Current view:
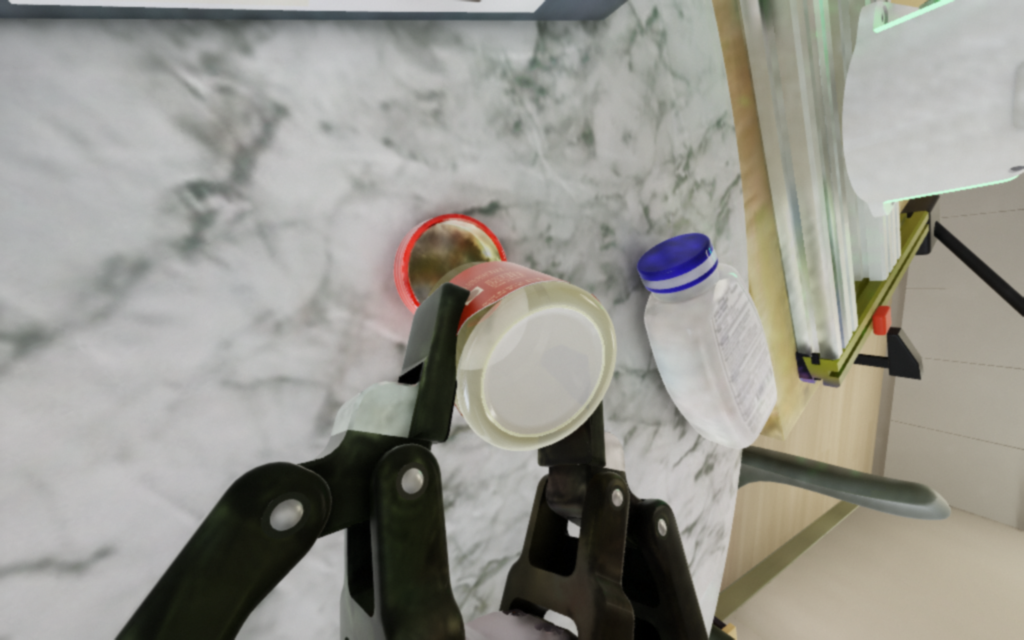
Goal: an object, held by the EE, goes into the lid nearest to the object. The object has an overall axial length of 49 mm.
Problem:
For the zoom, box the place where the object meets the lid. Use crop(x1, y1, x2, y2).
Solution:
crop(340, 170, 630, 460)
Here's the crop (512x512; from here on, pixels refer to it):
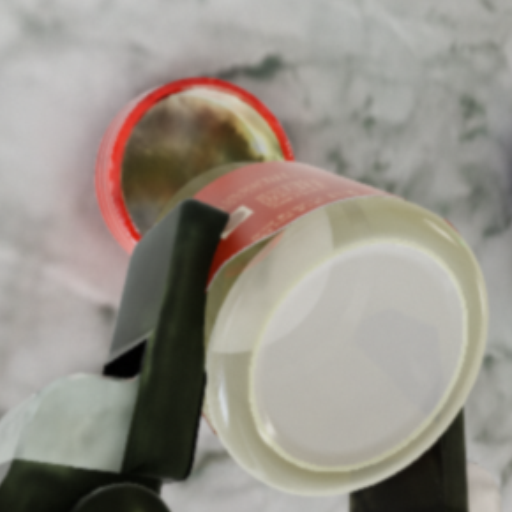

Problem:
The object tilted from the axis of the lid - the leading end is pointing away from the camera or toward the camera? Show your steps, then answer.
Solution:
Leading end at (244, 261)
30 mm back along its center line: (309, 314)
If it were straight, that would be at (329, 274)
The difference has a component of 15.7 px toward the camera
At about 5.15 px/mm, that's 15.7 / 5.15 = 3.0 mm
Its rear end leans asin(3.0 / 30) = 6° that way, so its leading end points away from the camera
Answer: Away

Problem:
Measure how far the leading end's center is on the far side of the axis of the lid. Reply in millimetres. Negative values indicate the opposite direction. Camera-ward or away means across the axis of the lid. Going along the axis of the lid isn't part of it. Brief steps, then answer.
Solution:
Leading end at (244, 261), lid at (212, 180)
Gap along the axis ≈ 13.5 mm
Pushed straight in, it lands at (216, 256)
Its miss has a component of 6.5 px away from the camera
Scale that way ≈ 4.21 px/mm
Offset = 6.5 / 4.21 = 1.5 mm
Answer: 1.5

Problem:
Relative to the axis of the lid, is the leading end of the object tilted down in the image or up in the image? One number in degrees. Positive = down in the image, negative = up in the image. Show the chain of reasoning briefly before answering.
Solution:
Leading end at (244, 261)
30 mm back along its center line: (309, 314)
If it were straight, that would be at (329, 274)
The difference has a component of 39.9 px down in the image
At about 6.17 px/mm, that's 39.9 / 6.17 = 6.5 mm
Its rear end leans asin(6.5 / 30) = 13° that way, so its leading end points up in the image
Answer: -13

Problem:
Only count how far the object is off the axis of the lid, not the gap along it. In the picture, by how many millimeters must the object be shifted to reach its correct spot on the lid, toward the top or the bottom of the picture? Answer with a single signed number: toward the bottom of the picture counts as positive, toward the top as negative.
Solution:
-16.6 mm

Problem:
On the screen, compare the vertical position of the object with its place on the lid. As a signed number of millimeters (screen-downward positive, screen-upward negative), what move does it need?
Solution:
-16.6 mm
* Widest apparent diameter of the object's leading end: 199 px
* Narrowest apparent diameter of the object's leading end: 178 px
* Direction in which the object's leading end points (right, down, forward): [-0.43, -0.29, 0.86]
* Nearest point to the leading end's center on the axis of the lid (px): (240, 177)
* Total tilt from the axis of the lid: 14 degrees
